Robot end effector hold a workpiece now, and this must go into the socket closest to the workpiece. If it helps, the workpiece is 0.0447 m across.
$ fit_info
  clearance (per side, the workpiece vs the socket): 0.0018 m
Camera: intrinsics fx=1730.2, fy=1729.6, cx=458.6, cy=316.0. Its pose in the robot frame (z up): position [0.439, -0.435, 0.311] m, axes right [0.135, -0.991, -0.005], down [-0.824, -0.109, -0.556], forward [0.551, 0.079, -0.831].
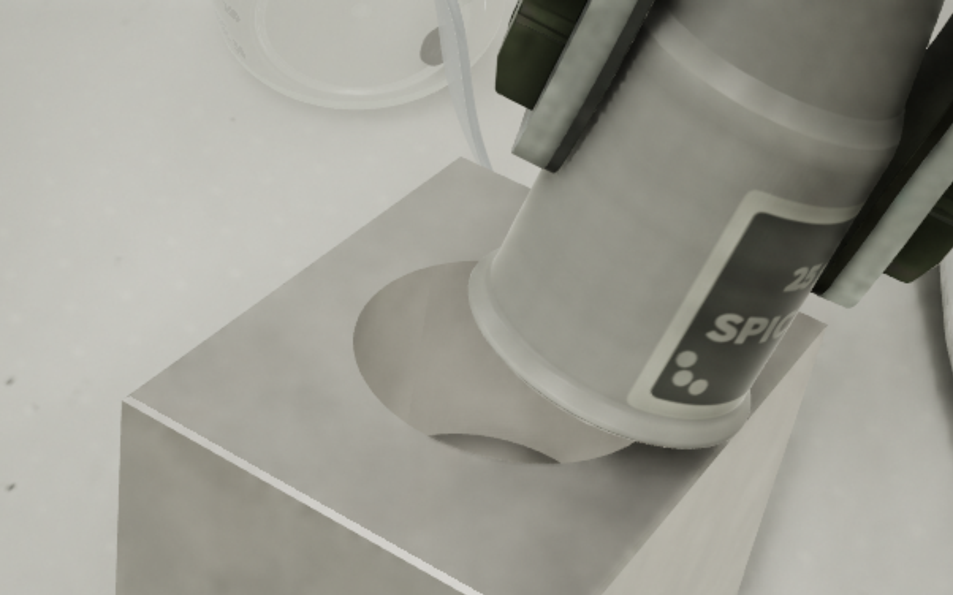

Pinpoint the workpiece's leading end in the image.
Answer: (604, 352)

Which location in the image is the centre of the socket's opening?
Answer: (513, 355)

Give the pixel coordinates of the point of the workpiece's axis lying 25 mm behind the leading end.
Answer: (683, 213)

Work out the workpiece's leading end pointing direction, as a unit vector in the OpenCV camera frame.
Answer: [-0.39, 0.77, 0.50]

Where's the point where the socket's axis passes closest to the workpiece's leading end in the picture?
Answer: (521, 314)

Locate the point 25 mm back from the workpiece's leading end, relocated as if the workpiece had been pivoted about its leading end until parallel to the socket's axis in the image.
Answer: (639, 208)

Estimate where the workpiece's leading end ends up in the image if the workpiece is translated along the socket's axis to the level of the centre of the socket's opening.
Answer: (594, 392)

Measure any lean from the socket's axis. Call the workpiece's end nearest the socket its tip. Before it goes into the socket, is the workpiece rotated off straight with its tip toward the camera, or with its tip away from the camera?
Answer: It's rotated with its tip toward the camera.

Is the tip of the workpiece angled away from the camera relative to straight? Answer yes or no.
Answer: no

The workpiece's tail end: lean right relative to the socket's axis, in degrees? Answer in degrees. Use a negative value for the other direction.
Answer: 14

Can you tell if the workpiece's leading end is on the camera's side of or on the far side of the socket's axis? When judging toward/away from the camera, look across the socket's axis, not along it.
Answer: Camera's side

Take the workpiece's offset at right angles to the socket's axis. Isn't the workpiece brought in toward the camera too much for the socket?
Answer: Yes

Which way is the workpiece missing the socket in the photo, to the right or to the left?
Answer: It's missing it to the right.

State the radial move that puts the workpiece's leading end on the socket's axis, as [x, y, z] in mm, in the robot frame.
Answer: [5.3, 12.7, -0.6]

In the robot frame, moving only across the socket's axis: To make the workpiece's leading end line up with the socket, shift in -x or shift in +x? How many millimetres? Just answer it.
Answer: 5 mm +x

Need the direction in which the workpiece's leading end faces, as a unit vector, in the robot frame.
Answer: [-0.41, 0.34, -0.85]
